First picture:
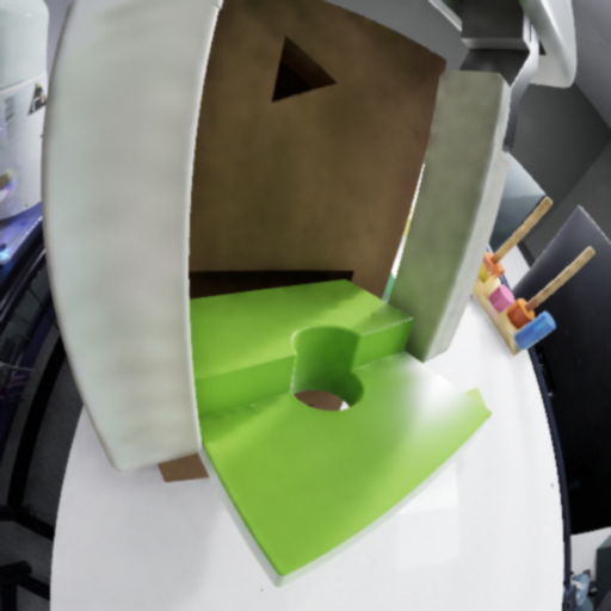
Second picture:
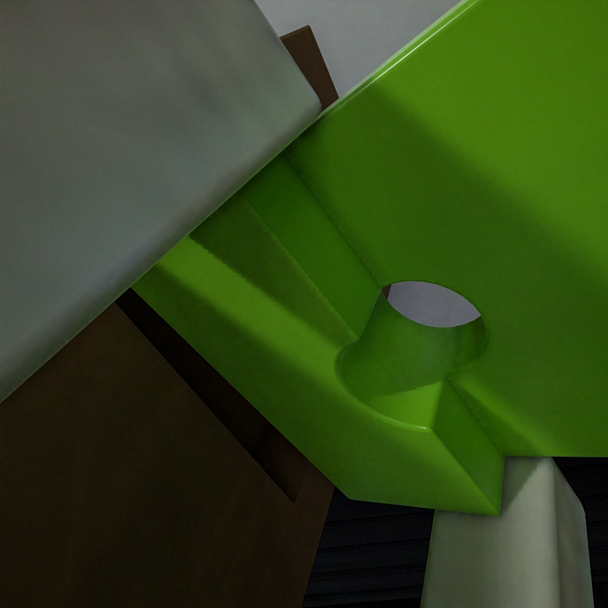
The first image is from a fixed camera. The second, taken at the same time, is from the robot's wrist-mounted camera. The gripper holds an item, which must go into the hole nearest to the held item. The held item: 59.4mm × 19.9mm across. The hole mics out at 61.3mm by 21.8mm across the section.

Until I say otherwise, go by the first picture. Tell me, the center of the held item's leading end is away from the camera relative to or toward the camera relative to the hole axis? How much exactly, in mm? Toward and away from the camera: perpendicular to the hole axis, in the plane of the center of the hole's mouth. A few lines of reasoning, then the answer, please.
The first picture: leading end at (262, 320), hole at (260, 302)
The second picture: leading end at (277, 363), hole at (240, 367)
Let g be the gap along the axis, d the offset away from the first picture's camera, and s the offset to the right in the first picture
s ≈ -1.9 mm
In the first picture it looks 4.8 mm out along the axis: 0.58 g + 0.82 d + 0.01 s = 4.8
In the second picture it looks 0.0 mm across the axis (down is positive): -0.94 d - 0.34 s = 0.0
Solving: g = 7.3 mm, d = 0.7 mm
Answer: away, 0.7 mm
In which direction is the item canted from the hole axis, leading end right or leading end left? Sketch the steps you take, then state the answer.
Leading end at (262, 320)
50 mm back along its center line: (389, 442)
If it were straight, that would be at (339, 476)
The difference has a component of 60.8 px right
At about 5.48 px/mm, that's 60.8 / 5.48 = 11.1 mm
Its rear end leans asin(11.1 / 50) = 13° that way, so its leading end points left
Answer: left
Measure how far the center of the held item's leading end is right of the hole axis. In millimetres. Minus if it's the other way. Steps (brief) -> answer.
Leading end at (262, 320), hole at (260, 302)
Gap along the axis ≈ 7.5 mm
Pushed straight in, it lands at (256, 306)
Its miss has a component of 6.0 px left
Scale that way ≈ 3.24 px/mm
Offset = 6.0 / 3.24 = 1.9 mm
Answer: -1.9
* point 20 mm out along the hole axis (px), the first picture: (280, 343)
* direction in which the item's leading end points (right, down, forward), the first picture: [-0.56, -0.42, 0.71]
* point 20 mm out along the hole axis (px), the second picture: (330, 357)
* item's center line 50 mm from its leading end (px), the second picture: (593, 292)
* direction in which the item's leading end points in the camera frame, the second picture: [-0.69, 0.25, 0.68]
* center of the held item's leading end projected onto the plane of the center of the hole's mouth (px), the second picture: (247, 366)
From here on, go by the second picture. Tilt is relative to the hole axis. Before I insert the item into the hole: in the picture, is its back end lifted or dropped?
Lifted
